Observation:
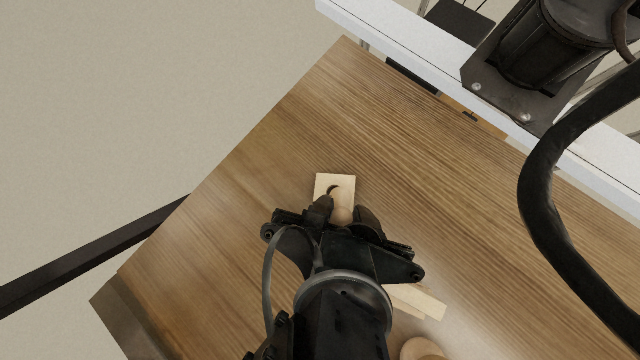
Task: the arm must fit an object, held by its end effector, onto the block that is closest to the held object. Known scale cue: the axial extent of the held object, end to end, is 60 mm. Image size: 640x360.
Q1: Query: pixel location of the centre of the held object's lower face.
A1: (340, 197)

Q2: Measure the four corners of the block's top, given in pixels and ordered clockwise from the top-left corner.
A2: (316, 172), (355, 175), (352, 214), (311, 210)

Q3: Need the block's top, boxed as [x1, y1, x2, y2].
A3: [311, 172, 355, 214]

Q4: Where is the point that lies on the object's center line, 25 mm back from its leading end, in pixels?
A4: (340, 206)

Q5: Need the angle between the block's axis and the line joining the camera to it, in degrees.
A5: 8

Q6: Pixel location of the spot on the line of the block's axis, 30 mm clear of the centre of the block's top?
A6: (332, 188)

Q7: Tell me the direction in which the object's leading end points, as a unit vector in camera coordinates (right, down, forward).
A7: [0.09, -0.27, 0.96]

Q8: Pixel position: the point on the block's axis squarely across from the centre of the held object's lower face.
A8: (333, 191)

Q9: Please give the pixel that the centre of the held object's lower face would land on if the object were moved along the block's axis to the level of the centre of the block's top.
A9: (340, 198)

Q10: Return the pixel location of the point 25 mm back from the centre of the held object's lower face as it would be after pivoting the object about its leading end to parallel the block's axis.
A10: (340, 194)

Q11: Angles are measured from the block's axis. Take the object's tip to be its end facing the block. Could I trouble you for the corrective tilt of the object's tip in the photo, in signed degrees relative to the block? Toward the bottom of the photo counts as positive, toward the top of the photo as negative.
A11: +27°

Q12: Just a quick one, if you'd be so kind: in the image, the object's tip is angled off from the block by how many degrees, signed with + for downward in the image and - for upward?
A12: -27°

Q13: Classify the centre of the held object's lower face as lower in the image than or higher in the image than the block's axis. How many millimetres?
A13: 6.4 mm lower

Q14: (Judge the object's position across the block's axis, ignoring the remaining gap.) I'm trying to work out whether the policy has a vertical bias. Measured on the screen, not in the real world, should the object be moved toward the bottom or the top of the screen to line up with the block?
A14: Top

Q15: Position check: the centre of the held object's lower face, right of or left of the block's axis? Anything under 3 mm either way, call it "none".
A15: Right

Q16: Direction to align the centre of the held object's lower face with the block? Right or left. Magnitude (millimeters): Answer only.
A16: 7.1 mm left
